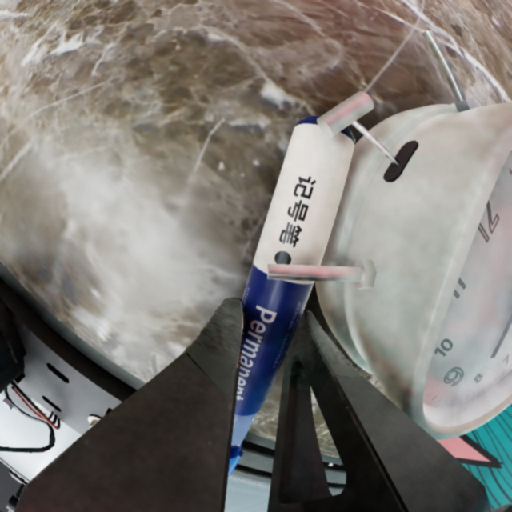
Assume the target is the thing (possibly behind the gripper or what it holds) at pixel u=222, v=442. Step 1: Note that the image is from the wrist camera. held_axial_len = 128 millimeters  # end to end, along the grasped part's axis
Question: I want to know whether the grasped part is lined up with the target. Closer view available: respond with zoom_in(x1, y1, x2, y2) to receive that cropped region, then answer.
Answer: zoom_in(140, 310, 320, 490)
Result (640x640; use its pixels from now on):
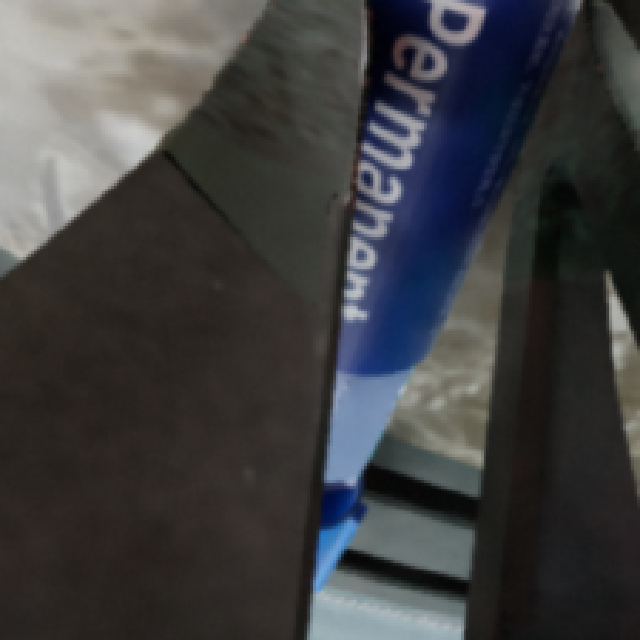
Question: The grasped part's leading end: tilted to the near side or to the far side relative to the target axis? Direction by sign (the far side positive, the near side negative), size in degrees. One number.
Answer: 1
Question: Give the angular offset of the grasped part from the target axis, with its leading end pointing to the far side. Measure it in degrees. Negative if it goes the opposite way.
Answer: 1
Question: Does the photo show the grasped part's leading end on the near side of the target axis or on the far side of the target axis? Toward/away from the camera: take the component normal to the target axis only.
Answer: near side
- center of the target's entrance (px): (293, 472)
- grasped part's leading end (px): (304, 439)
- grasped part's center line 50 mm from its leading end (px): (408, 164)
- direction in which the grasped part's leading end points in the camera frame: [-0.27, 0.93, 0.24]
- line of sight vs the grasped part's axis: 35 degrees
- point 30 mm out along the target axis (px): (346, 348)
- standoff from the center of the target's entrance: 12.1 mm
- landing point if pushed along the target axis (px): (285, 483)
